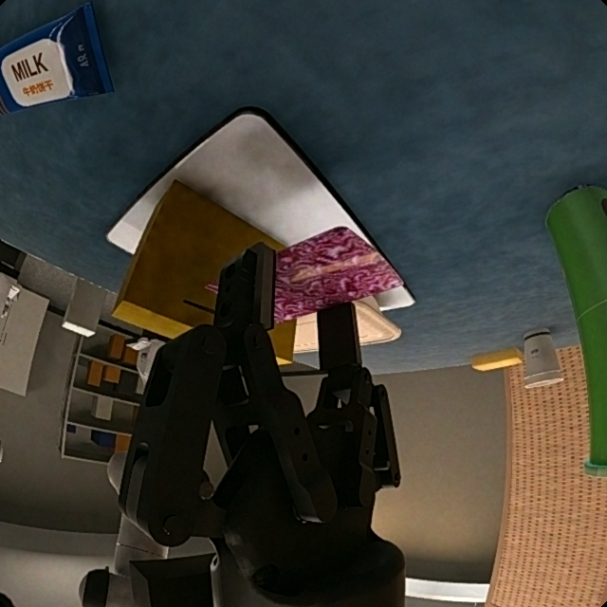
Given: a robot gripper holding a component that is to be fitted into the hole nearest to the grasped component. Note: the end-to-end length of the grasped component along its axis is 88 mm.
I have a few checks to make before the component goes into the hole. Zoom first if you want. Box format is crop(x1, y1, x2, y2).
crop(70, 190, 400, 520)
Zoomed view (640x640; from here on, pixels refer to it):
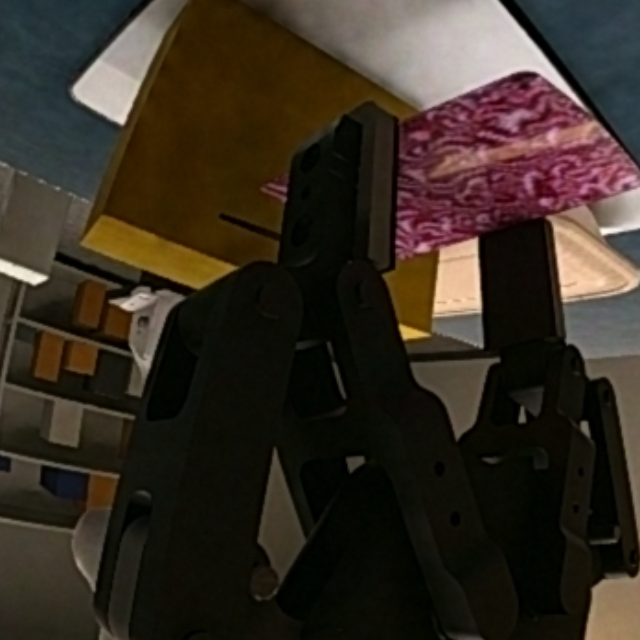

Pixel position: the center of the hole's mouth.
x=294, y=243

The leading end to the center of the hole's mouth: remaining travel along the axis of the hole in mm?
28.8 mm

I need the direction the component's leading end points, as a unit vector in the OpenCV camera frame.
[-0.77, 0.24, 0.59]

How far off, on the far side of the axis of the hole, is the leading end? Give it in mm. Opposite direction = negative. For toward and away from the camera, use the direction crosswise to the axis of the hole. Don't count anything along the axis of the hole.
-2.9

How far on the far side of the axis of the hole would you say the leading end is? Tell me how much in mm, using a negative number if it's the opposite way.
-2.9

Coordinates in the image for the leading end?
x=334, y=226

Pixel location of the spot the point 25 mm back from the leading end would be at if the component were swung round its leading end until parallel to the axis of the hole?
x=386, y=205

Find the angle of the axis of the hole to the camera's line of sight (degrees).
33

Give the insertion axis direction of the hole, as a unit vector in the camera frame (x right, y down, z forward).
[-0.71, 0.23, 0.66]

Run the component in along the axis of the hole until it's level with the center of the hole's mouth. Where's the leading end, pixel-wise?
x=287, y=245

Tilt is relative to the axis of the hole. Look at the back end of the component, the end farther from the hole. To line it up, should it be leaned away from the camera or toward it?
Toward it

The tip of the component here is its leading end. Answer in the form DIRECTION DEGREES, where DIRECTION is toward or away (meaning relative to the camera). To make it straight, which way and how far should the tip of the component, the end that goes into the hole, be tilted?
away 5

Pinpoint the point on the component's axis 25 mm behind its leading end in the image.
x=391, y=204
